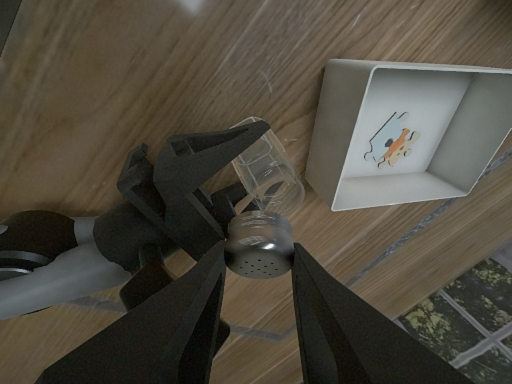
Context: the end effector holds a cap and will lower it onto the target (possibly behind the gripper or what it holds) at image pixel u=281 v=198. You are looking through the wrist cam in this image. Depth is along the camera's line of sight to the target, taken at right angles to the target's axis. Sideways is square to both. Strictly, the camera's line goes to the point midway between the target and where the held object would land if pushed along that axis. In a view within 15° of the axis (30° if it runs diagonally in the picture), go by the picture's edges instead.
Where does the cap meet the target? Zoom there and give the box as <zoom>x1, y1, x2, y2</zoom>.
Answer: <zoom>150, 110, 330, 290</zoom>
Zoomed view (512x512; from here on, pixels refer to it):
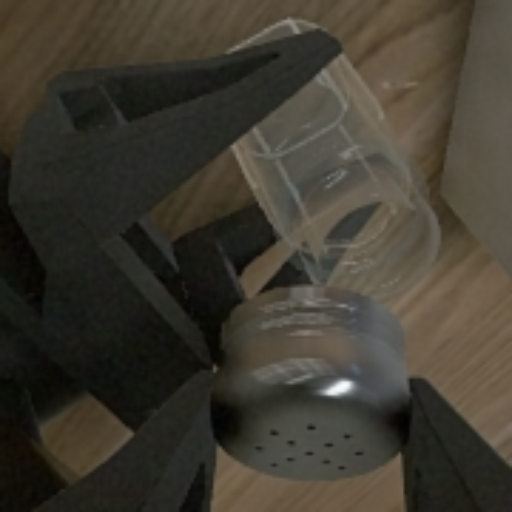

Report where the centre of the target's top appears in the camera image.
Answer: (375, 252)

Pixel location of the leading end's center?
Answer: (312, 342)

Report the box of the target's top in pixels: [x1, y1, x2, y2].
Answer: [308, 191, 440, 306]

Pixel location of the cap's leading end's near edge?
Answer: (277, 287)

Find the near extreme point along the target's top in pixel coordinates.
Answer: (352, 198)

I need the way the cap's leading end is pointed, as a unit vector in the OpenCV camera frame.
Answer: [0.04, -0.73, 0.69]

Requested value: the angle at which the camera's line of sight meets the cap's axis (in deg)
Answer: 56

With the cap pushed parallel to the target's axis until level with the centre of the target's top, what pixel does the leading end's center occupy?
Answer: (286, 271)

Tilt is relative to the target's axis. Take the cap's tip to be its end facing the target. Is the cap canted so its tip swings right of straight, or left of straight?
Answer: Right

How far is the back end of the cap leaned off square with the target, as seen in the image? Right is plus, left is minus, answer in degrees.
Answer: -19°

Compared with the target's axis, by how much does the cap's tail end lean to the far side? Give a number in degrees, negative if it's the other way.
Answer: 7

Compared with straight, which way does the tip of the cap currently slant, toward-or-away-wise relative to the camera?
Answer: Toward the camera

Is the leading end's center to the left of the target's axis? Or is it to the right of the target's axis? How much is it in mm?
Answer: 18.7 mm left

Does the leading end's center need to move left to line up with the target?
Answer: no

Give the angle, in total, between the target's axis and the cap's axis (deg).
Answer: 20
